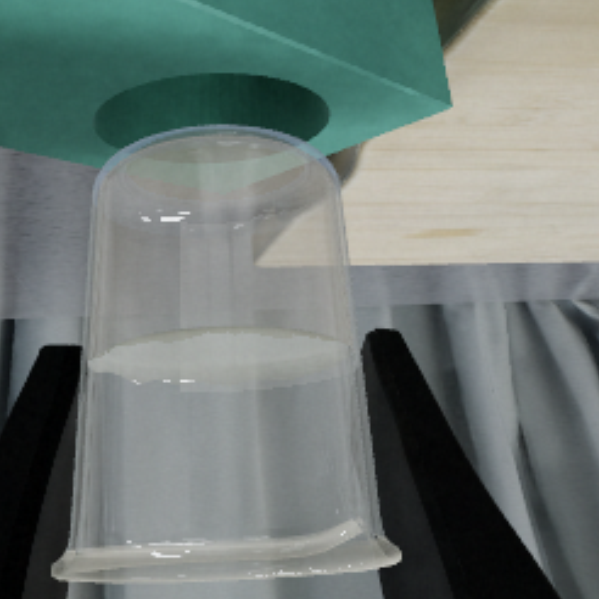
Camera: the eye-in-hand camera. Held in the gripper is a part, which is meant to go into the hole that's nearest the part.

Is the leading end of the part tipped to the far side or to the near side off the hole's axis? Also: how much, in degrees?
Far side, 5 deg
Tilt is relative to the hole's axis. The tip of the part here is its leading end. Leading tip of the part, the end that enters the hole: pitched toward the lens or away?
Away
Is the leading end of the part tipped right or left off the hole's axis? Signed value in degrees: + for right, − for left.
1
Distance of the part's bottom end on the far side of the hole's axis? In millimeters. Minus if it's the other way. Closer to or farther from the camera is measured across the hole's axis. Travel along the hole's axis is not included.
-5
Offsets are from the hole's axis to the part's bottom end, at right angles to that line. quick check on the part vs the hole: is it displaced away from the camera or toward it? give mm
toward the camera, 5 mm
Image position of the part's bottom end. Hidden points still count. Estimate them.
[216, 168]
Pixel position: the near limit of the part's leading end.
[214, 117]
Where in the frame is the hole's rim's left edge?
[94, 129]
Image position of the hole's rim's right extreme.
[329, 119]
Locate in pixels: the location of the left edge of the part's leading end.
[105, 172]
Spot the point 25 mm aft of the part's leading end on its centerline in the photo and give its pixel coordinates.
[219, 308]
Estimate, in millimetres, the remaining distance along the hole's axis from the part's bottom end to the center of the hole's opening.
11 mm
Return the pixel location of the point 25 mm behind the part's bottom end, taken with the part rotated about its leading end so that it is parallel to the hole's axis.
[221, 311]
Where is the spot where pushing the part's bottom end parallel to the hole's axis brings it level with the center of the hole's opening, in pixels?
[213, 114]
